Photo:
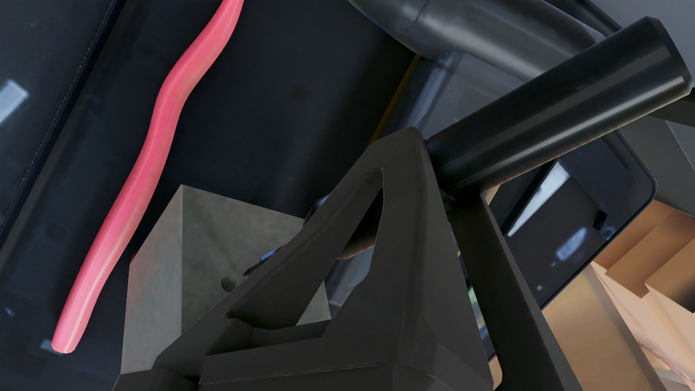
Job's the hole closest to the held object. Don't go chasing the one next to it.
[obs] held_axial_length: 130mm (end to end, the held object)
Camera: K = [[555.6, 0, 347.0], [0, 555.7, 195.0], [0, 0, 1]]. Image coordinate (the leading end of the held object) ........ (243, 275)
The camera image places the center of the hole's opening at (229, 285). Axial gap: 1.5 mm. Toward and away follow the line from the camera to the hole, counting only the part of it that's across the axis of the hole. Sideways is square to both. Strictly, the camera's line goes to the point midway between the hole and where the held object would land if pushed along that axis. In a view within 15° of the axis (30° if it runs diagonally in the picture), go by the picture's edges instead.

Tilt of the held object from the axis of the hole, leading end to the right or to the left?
left
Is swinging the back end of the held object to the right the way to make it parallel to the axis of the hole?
no
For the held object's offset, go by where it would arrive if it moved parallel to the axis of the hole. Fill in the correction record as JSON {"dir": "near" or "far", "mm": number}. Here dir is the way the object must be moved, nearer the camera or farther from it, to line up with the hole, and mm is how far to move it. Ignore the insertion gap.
{"dir": "near", "mm": 5.4}
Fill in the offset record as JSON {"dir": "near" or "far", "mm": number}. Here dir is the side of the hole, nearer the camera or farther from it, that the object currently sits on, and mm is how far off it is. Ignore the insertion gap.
{"dir": "far", "mm": 5.4}
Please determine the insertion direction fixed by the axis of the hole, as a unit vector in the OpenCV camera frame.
[-0.57, 0.62, 0.55]
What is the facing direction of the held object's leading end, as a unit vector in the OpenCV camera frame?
[-0.76, 0.42, 0.49]
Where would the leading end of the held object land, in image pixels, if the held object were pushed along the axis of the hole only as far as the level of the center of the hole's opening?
(241, 277)
